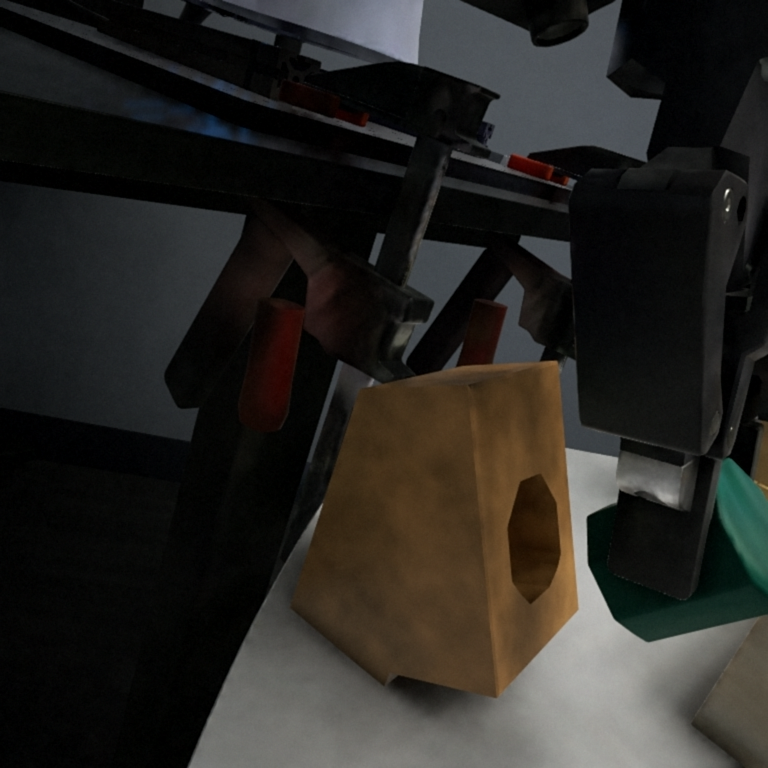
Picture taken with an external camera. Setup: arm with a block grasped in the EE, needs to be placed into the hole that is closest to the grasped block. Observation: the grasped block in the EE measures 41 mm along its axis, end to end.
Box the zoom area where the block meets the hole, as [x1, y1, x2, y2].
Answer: [358, 358, 768, 768]
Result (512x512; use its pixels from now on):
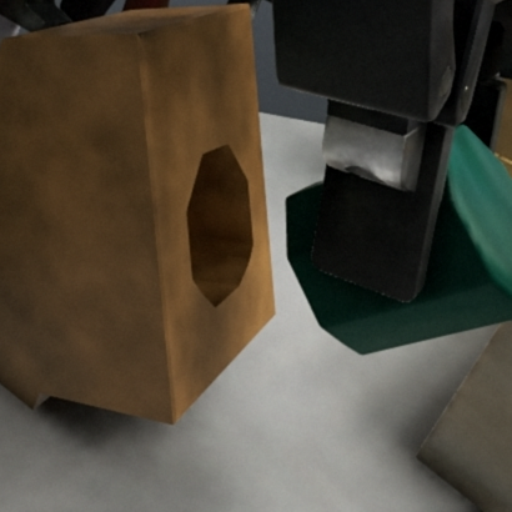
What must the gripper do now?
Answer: Swing the block's back end 20.9° toward the bottom of the picture and 13.1° to the far side, pivoting on its leading end. Shift the block 7.6 mm toward the top of the picture. Then push it straight in.
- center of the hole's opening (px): [222, 223]
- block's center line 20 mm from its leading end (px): [410, 242]
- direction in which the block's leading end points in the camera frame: [-0.66, 0.43, 0.62]
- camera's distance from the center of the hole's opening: 24.4 cm
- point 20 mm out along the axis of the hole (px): [298, 230]
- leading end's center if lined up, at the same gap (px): [335, 233]
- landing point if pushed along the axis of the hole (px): [220, 253]
